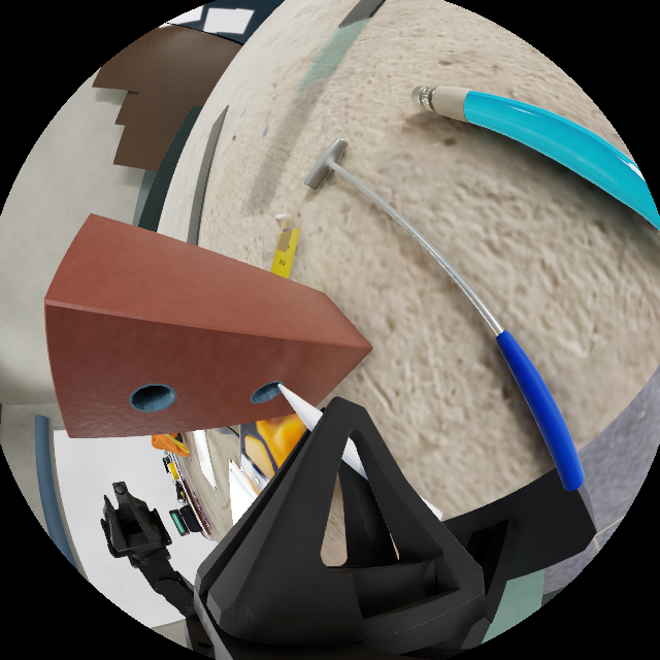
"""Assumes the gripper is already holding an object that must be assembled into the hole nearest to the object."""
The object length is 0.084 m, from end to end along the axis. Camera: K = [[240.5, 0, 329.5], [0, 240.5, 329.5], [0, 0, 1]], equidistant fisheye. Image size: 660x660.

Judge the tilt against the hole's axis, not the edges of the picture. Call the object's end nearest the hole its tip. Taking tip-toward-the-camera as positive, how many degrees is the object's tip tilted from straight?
16 degrees

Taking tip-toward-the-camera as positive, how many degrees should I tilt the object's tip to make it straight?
-16 degrees

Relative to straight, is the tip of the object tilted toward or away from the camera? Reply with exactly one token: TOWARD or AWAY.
TOWARD

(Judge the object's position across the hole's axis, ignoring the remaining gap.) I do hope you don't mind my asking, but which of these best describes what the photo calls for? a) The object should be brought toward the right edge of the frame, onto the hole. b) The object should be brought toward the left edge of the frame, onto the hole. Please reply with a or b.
b

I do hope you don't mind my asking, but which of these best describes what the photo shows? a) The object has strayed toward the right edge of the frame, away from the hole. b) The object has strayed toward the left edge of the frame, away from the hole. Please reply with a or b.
a

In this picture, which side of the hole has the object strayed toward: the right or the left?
It has strayed toward the right.

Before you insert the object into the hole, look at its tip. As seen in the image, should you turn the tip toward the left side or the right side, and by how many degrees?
The right side, 14 degrees

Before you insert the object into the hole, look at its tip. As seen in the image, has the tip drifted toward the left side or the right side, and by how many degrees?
The left side, 14 degrees

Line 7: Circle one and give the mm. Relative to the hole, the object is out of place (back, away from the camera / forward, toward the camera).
Forward, toward the camera, 4.5 mm

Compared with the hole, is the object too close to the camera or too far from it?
Too close

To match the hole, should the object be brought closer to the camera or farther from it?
Farther
